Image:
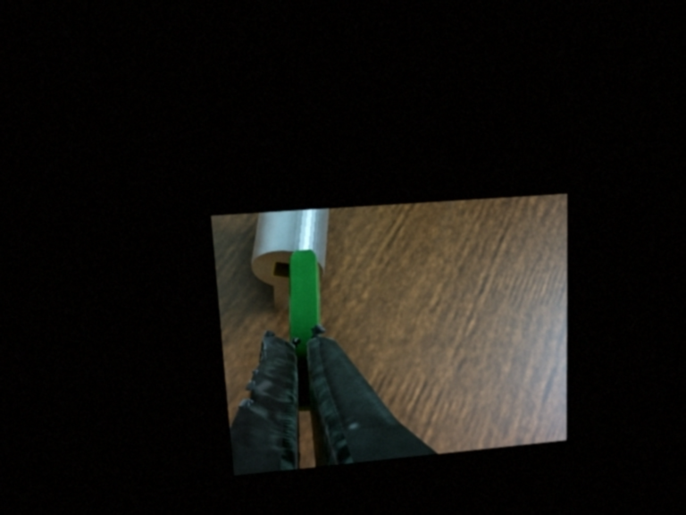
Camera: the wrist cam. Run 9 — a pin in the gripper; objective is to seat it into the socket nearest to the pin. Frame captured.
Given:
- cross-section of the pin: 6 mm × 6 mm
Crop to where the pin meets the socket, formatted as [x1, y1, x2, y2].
[200, 140, 460, 400]
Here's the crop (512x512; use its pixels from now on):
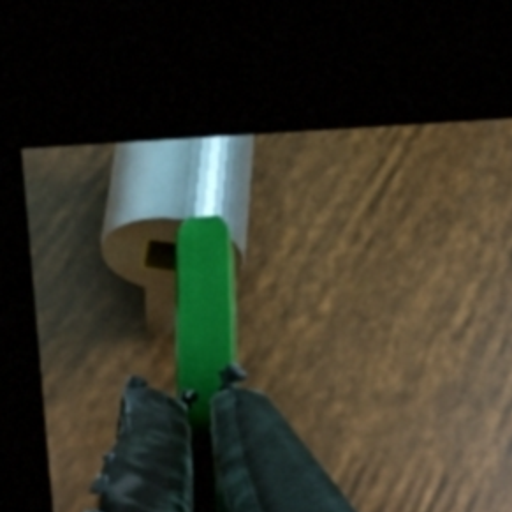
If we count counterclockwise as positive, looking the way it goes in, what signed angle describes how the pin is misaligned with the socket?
14°
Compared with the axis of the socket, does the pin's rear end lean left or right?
Right
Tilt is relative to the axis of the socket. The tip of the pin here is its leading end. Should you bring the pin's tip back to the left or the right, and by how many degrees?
The right, 6°
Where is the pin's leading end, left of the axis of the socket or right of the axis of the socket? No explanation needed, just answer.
Right
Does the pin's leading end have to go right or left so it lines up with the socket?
Left
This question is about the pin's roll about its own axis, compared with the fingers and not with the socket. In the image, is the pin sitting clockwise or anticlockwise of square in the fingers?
anticlockwise
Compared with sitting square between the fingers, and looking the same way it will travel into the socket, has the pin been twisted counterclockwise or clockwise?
counterclockwise
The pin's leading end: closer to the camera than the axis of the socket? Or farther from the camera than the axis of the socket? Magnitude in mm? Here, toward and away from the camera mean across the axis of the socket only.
Closer, 13.6 mm
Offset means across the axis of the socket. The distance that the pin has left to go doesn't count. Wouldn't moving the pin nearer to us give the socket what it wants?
No
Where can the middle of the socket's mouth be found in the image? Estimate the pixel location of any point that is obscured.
(172,257)
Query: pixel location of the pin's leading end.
(205,223)
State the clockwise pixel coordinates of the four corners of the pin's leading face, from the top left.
(179,213), (224,209), (229,233), (186,237)
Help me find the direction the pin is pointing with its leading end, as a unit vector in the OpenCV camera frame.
[-0.05, -0.84, 0.53]
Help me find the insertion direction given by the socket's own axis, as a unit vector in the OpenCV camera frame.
[0.05, -0.84, 0.54]
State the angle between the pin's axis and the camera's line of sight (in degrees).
57 degrees
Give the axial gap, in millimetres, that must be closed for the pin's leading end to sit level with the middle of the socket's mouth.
3.3 mm
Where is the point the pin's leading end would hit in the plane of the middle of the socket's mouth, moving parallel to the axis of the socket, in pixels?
(207,200)
